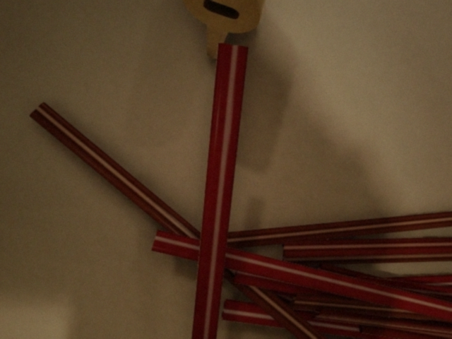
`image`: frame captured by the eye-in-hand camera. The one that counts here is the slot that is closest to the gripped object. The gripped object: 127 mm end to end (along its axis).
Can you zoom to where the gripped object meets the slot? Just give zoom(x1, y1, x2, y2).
zoom(140, 0, 350, 210)
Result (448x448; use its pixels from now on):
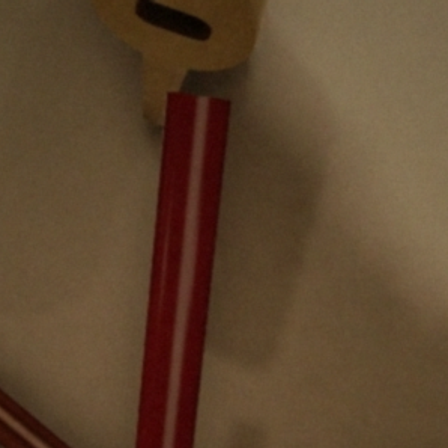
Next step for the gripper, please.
Tilt the gripped object's back end 10° to the left and 7° nearer to the camera, pivoting on its leading end. Shift the gripped object 4 mm to the left and 8 mm further from the camera. Then guide it straight in.
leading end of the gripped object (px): (198, 98)
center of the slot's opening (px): (173, 21)
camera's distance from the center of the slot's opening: 6.7 cm
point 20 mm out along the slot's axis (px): (124, 206)
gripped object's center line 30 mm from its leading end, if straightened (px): (115, 411)
